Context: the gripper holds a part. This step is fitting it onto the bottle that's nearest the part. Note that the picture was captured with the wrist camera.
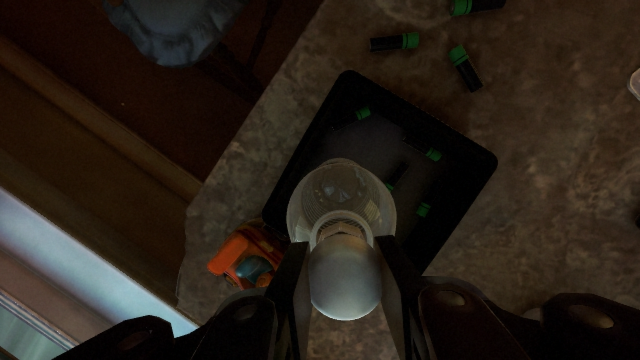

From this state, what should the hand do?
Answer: Move the part 3 mm toward the viewer. Then slide it straight on.
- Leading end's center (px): [343, 269]
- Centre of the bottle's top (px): [341, 253]
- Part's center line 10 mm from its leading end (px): [344, 283]
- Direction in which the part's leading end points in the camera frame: [0.05, -0.11, 0.99]
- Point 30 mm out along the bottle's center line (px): [343, 299]
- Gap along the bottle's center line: 7 mm
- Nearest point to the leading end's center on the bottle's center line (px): [342, 261]
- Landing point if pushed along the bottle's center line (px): [342, 261]
